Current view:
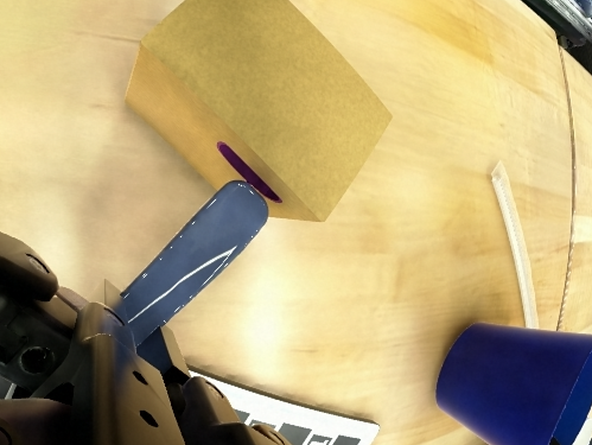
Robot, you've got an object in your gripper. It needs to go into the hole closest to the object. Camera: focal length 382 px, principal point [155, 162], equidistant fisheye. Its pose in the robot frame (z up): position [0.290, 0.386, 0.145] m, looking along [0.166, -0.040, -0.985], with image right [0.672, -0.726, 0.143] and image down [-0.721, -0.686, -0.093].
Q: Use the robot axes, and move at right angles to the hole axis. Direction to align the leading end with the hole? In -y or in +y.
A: +y
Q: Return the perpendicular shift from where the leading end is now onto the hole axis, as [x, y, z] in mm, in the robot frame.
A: [0.0, 5.2, -1.7]
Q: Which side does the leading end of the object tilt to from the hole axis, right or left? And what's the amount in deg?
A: right, 3°
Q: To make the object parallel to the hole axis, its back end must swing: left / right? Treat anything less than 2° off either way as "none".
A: right
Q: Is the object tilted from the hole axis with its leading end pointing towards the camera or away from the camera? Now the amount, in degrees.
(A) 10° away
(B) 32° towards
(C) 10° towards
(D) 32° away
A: C
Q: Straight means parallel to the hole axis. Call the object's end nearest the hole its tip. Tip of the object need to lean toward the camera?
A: No
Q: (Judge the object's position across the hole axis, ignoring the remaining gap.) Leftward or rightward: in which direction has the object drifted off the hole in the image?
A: Rightward
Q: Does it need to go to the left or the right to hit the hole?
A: left
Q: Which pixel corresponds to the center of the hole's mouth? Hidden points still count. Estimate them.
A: [247, 173]
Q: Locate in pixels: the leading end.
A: [256, 190]
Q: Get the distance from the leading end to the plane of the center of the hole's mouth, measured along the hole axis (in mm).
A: 2 mm
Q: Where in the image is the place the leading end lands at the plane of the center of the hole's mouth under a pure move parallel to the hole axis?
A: [261, 185]
